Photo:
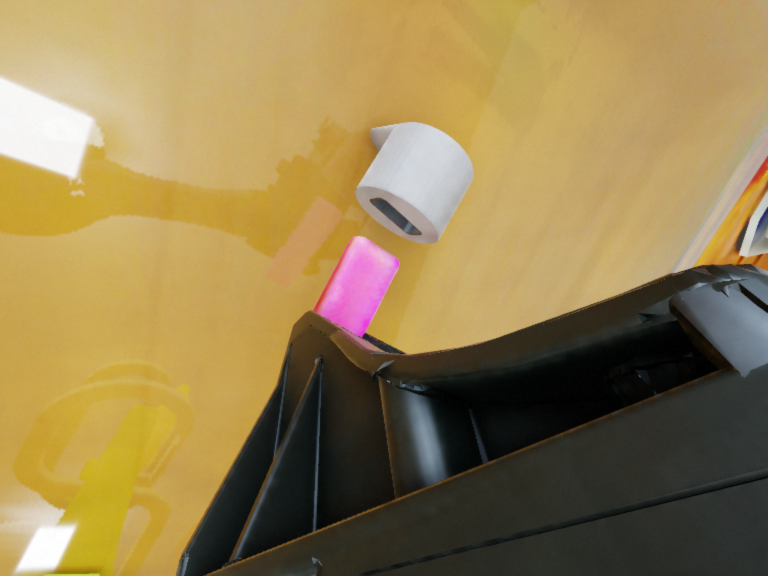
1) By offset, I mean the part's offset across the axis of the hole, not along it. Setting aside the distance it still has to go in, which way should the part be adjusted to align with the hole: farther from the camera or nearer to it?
Farther
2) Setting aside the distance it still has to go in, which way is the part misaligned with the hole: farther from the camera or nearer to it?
Nearer
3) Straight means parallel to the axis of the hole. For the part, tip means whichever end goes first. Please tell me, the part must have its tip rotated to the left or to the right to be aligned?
To the right.
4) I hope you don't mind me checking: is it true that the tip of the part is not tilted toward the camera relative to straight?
No
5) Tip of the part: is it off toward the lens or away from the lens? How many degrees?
Toward the lens, 4°
